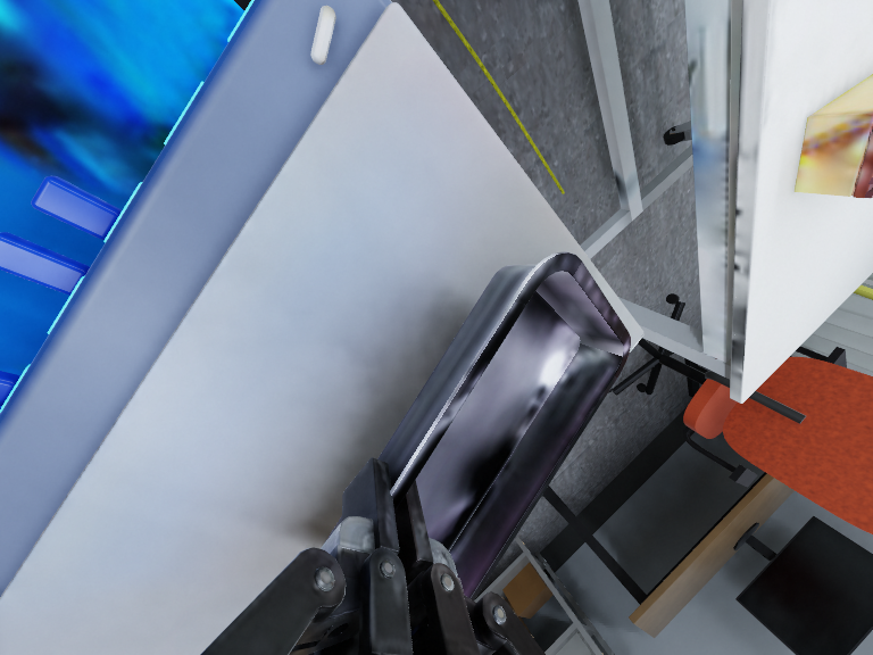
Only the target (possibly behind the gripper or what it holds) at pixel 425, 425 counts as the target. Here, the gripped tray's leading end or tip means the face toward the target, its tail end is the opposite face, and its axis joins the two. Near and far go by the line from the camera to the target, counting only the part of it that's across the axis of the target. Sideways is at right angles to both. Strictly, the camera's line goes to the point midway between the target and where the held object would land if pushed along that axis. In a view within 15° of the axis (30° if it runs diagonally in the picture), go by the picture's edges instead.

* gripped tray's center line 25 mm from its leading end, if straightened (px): [462, 518]
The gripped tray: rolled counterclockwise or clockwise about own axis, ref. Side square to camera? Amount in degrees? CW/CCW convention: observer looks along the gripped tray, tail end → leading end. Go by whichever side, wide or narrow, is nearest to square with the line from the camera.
counterclockwise, 24°
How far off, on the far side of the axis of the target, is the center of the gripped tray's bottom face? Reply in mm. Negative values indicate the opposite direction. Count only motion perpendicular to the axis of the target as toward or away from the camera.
1.5
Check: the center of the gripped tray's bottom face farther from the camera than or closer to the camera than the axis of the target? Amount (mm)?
farther, 1.5 mm
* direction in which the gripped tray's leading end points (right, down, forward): [-0.58, -0.38, 0.72]
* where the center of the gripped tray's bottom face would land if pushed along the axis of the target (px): [412, 436]
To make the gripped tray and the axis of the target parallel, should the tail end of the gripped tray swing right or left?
left
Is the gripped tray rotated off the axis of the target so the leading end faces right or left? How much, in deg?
left, 8°
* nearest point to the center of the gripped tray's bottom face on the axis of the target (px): [452, 465]
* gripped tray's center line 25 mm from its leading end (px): [469, 514]
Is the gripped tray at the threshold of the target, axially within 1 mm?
no
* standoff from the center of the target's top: 33.1 mm
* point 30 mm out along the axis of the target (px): [449, 461]
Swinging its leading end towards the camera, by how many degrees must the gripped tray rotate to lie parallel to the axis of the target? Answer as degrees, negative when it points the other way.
-4
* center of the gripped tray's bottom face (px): [438, 478]
